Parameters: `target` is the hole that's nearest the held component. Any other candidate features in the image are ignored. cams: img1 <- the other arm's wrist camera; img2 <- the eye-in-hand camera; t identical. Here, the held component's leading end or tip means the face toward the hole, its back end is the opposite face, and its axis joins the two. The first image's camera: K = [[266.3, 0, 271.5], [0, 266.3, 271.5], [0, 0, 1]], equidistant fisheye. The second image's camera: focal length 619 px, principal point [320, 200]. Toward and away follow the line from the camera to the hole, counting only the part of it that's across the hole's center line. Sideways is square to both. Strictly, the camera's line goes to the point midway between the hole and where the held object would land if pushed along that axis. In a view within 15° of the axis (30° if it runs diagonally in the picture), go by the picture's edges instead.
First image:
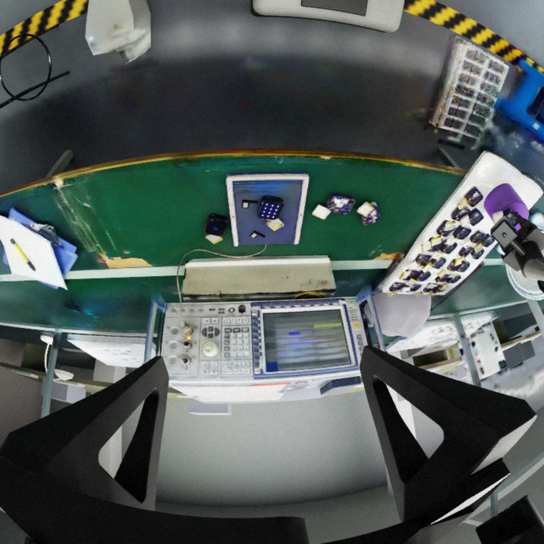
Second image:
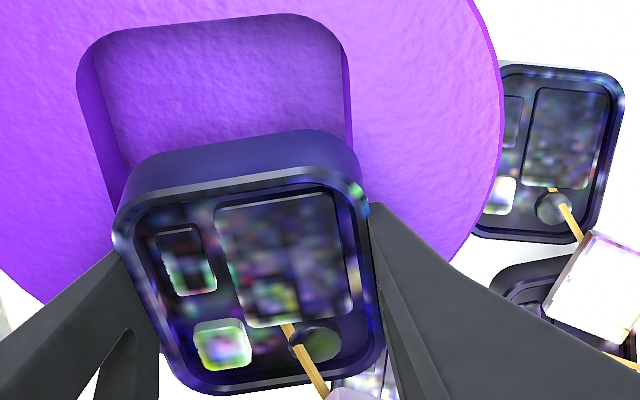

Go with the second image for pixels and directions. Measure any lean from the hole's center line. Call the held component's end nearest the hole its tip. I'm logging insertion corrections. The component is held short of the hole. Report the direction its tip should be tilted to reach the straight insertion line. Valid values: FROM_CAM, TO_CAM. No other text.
FROM_CAM

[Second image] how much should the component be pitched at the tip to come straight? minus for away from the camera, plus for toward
-2°

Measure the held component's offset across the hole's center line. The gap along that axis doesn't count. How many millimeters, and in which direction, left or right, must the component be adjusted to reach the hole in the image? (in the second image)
5.9 mm, left

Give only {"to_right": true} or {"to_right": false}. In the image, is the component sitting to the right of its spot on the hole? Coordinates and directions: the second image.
{"to_right": true}

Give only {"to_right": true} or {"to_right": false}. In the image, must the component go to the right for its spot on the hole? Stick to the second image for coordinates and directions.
{"to_right": false}

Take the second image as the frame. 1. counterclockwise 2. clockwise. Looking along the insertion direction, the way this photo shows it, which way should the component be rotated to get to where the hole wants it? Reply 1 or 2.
2

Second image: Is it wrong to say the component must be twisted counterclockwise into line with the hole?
Yes

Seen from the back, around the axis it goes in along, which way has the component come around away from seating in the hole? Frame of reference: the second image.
Counterclockwise

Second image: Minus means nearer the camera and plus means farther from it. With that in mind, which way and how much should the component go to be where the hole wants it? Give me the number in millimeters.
-15.9 mm
